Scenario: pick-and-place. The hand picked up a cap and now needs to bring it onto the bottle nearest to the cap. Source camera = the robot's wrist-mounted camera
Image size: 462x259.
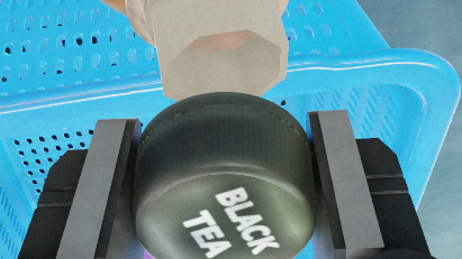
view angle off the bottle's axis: 52°
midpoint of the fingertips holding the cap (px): (225, 179)
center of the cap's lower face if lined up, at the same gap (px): (240, 138)

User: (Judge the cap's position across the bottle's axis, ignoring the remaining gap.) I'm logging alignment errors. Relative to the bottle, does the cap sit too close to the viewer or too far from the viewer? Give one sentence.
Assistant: It sits too far from the viewer.

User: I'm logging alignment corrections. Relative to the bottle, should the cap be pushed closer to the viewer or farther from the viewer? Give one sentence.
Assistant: It should be pushed closer to the viewer.
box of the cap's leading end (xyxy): [137, 90, 310, 214]
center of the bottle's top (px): (225, 70)
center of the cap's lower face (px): (223, 156)

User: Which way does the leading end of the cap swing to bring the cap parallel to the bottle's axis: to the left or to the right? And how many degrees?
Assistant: 7° left
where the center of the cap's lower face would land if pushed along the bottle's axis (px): (209, 89)

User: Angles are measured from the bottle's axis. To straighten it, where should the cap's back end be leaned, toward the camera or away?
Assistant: It should be leaned away from the camera.

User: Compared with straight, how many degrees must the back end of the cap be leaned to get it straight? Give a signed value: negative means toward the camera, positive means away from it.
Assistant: +14°
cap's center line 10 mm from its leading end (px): (224, 199)
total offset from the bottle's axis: 0.006 m
